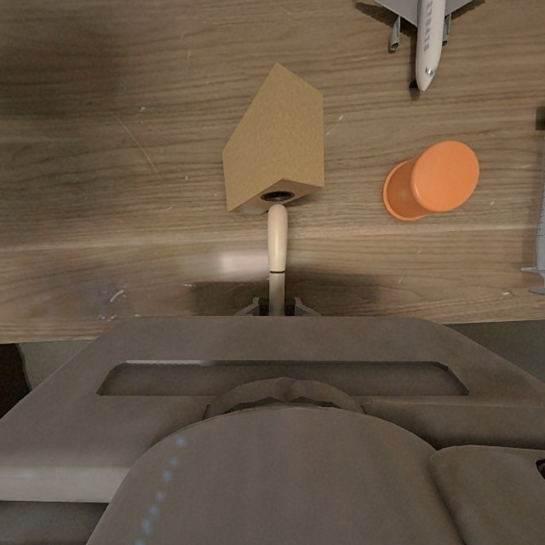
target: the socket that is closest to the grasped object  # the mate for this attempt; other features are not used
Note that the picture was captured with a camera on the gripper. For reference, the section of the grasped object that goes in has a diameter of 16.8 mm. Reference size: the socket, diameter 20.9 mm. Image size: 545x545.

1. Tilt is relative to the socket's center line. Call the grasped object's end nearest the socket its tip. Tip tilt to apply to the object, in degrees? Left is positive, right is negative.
+3.9°
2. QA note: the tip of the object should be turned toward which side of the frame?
Left
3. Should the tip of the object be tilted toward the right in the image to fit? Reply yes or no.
no
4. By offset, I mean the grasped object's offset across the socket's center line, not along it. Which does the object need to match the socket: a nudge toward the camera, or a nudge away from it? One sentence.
It needs a nudge toward the camera.
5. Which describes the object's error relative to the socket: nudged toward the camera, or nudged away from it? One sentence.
It's nudged away from the camera.
